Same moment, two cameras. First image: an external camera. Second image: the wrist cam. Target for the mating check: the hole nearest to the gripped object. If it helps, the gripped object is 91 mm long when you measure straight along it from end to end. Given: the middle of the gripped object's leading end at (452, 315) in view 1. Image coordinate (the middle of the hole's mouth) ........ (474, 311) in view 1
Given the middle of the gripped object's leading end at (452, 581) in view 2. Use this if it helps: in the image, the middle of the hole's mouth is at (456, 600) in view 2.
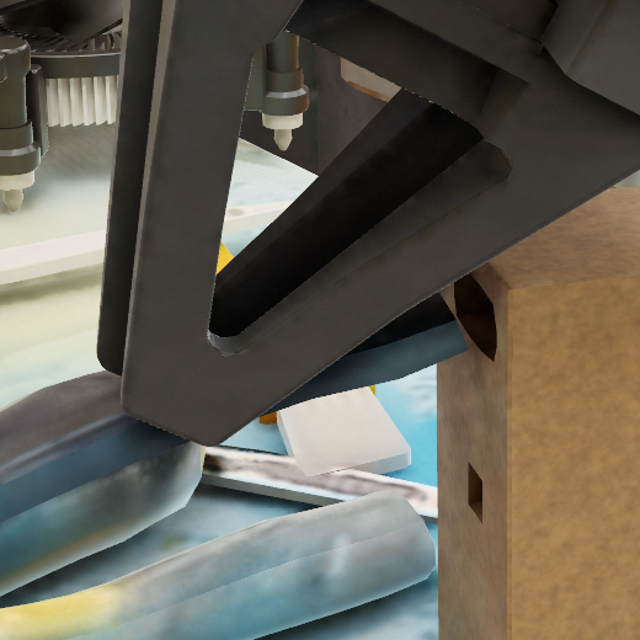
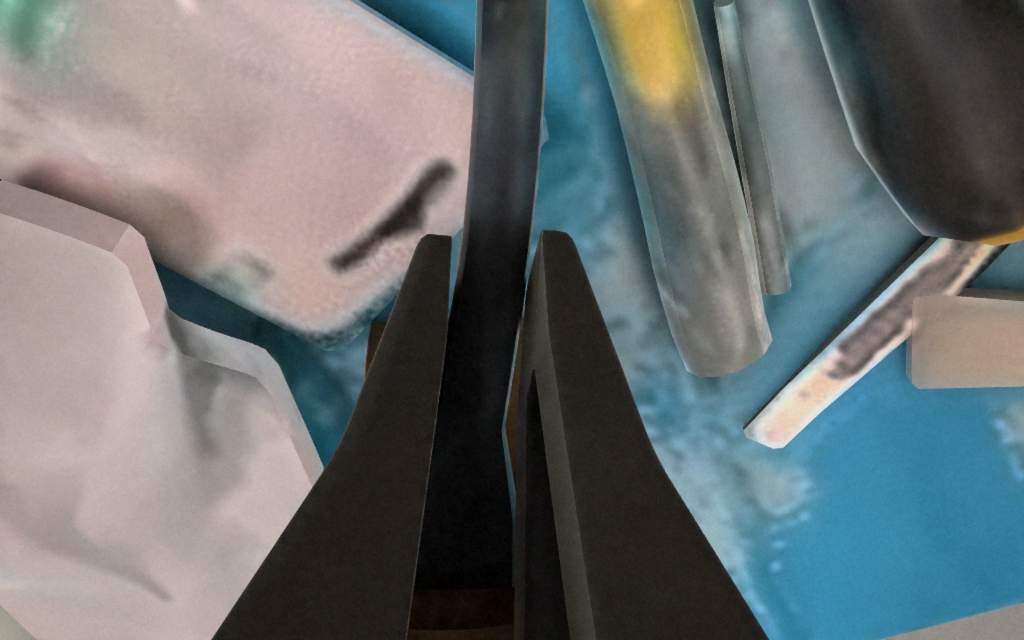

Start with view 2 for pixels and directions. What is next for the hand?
Swing the gripped object's back end 5° to the left and 20° toward the viewer, pivoting on its leading end. Then guide it straight in.

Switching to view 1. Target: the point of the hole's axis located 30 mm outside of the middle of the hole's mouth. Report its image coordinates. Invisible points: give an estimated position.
(264, 335)

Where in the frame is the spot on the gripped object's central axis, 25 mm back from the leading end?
(286, 385)

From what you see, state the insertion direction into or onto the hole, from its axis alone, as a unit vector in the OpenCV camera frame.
[0.93, -0.11, 0.35]

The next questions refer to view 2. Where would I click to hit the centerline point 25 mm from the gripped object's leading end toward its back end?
(465, 395)

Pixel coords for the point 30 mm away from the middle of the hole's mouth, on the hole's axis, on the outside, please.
(450, 417)

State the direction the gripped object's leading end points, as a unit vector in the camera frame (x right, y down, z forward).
[-0.07, 0.98, 0.20]

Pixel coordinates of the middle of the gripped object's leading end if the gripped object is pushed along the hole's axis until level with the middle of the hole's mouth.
(453, 600)

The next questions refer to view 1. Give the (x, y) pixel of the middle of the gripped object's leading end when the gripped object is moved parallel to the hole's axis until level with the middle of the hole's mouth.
(475, 312)

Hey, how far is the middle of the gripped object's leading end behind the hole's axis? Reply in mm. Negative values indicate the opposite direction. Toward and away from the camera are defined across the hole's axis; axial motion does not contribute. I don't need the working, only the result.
-0.4

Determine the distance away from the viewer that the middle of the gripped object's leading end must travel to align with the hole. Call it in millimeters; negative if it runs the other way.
0.4

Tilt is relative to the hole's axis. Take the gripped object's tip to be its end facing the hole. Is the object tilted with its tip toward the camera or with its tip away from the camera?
It's tilted 13° with its tip toward the camera.

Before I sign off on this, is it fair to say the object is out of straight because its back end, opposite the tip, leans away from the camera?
Yes
